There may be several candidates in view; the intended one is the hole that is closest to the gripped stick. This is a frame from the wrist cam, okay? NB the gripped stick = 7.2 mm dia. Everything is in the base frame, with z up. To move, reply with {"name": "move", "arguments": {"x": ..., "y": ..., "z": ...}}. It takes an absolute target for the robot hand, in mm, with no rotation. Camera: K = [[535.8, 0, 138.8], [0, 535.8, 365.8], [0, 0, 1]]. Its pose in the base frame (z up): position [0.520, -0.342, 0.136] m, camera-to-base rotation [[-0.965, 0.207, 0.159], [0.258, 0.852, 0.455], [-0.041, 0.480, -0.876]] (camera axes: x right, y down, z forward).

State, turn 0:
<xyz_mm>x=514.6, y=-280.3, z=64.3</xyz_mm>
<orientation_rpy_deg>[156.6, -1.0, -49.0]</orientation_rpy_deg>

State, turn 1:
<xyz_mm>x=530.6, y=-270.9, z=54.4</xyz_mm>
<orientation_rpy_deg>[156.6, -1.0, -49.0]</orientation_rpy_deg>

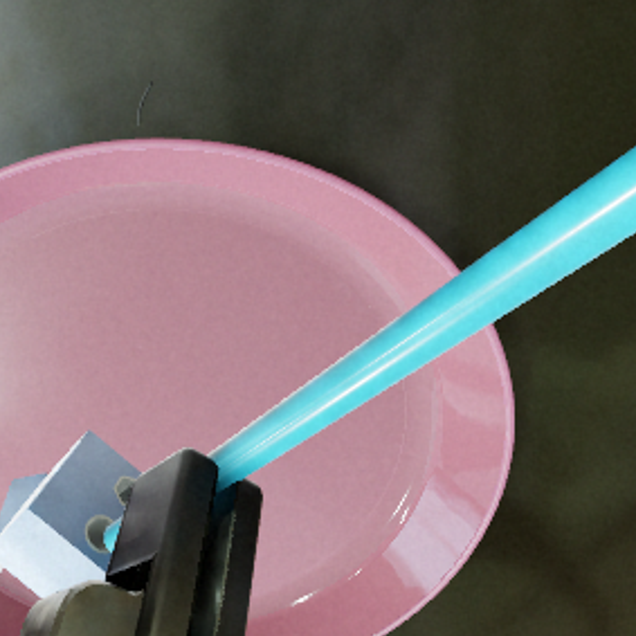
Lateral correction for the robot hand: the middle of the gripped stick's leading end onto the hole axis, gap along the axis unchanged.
{"name": "move", "arguments": {"x": 531.6, "y": -273.0, "z": 52.5}}
